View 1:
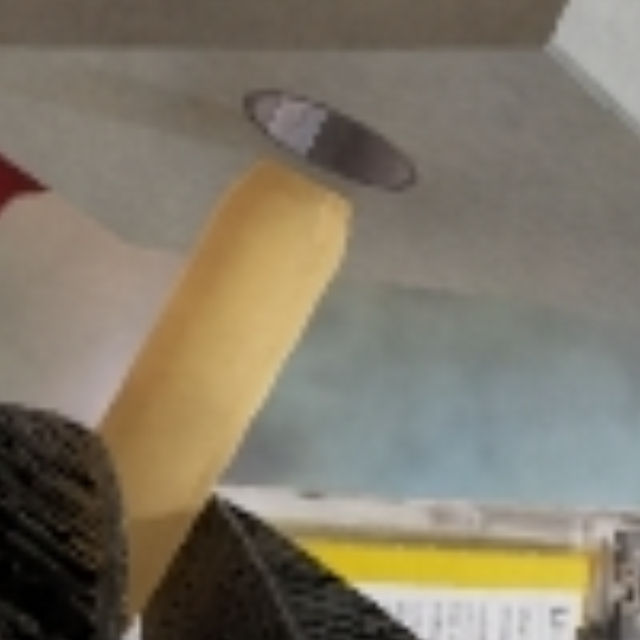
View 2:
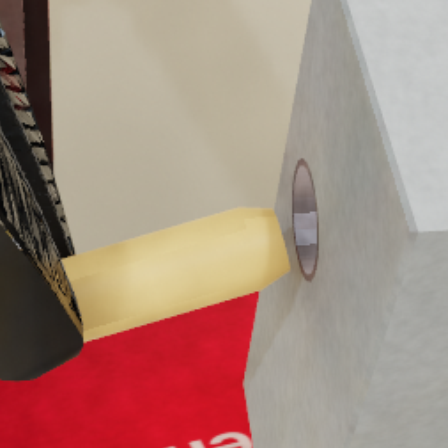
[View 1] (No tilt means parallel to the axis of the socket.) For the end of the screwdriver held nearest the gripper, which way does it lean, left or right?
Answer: left
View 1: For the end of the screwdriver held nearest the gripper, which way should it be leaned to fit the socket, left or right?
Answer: right
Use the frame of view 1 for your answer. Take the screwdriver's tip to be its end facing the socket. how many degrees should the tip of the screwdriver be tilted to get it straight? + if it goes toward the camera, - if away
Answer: -13.8°
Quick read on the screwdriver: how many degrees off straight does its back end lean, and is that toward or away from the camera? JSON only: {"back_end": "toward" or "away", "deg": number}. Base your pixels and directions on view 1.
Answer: {"back_end": "away", "deg": 13.8}
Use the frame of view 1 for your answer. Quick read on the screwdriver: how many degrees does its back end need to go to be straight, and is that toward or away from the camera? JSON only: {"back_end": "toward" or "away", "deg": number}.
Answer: {"back_end": "toward", "deg": 13.8}
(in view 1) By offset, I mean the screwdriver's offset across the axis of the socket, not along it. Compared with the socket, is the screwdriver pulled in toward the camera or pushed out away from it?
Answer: Pushed out
